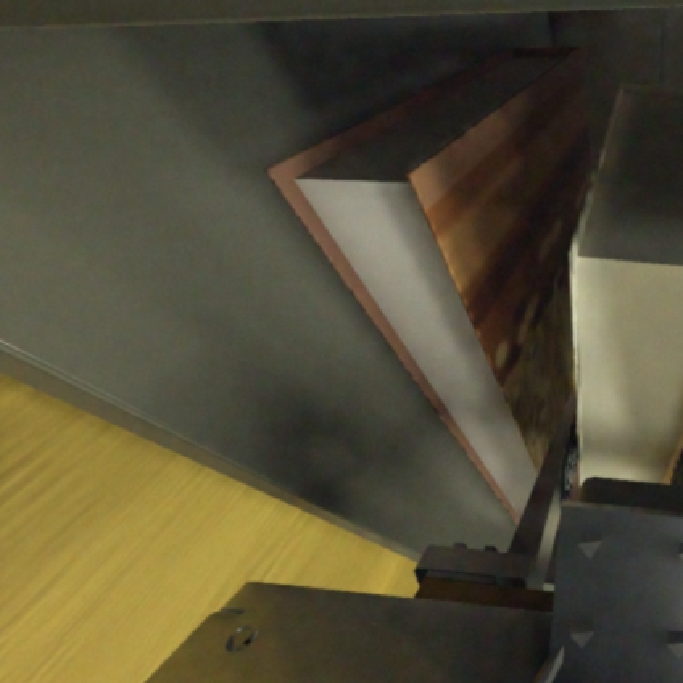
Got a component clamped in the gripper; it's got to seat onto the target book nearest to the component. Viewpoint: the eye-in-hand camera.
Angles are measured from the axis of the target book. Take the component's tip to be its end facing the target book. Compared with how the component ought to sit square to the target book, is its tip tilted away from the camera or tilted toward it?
Toward it
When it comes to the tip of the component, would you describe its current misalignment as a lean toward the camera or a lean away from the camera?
Toward
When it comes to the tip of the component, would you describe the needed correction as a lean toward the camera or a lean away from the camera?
Away
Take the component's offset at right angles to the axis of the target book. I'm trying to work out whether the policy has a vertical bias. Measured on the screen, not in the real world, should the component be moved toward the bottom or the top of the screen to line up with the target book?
Top
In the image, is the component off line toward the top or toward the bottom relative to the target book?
Toward the bottom
